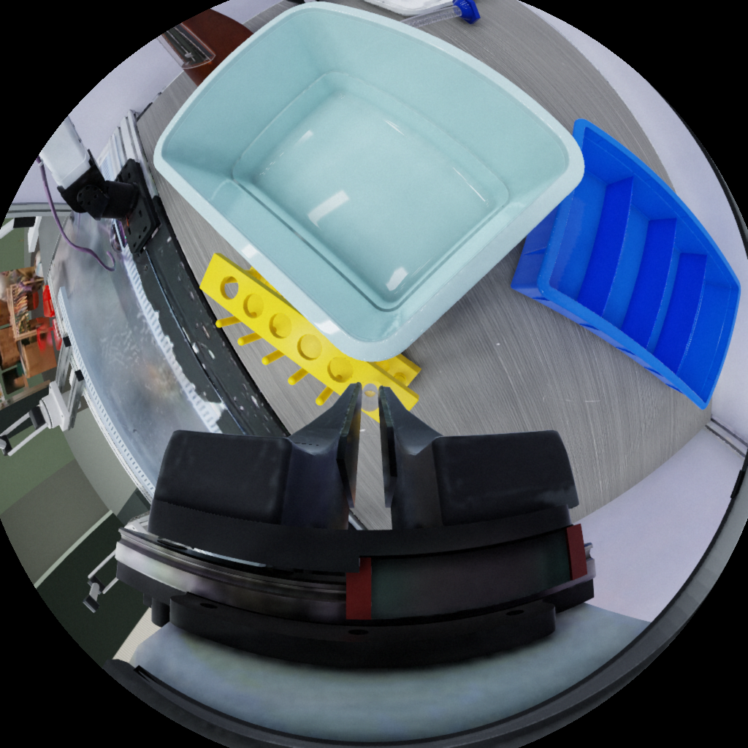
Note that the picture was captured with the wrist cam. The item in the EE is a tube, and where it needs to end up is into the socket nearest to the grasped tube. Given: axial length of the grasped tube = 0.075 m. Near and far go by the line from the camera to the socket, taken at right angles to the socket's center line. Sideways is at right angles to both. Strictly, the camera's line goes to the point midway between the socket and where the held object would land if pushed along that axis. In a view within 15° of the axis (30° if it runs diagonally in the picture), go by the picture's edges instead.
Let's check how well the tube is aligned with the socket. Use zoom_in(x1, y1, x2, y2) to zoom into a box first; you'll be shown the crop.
zoom_in(320, 340, 420, 440)
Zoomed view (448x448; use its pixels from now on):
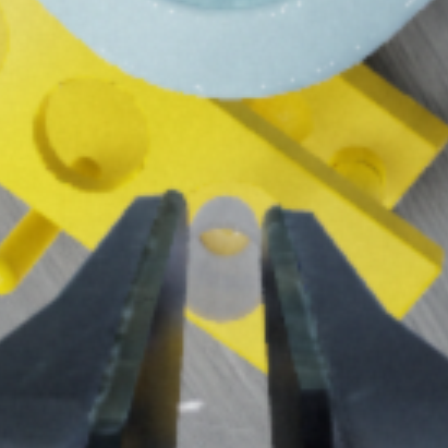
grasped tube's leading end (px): (225, 226)
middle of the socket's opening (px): (231, 237)
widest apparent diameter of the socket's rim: 118 px
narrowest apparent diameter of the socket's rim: 107 px
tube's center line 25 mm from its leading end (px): (224, 237)
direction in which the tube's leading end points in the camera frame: [-0.01, -0.02, 1.00]
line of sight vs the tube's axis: 4°
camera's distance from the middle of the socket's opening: 22.8 cm
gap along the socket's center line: 5.4 mm
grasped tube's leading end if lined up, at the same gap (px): (226, 248)
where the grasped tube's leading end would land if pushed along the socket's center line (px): (230, 215)

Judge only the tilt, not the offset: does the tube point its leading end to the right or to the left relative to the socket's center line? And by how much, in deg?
left, 2°

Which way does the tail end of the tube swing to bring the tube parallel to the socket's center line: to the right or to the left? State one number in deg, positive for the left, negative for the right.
2

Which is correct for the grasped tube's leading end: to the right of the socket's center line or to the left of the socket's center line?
left

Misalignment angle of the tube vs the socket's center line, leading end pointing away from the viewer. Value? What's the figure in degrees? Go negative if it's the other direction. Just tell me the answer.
19

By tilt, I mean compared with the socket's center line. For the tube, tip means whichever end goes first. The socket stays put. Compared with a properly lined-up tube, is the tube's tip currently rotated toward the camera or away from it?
The tip is rotated 19° away from the camera.

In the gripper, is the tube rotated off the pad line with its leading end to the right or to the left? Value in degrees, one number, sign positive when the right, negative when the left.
0

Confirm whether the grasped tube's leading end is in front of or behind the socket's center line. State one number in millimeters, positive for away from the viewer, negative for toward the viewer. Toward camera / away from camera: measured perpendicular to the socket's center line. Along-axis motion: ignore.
-3.9

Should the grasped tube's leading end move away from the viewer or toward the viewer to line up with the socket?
away
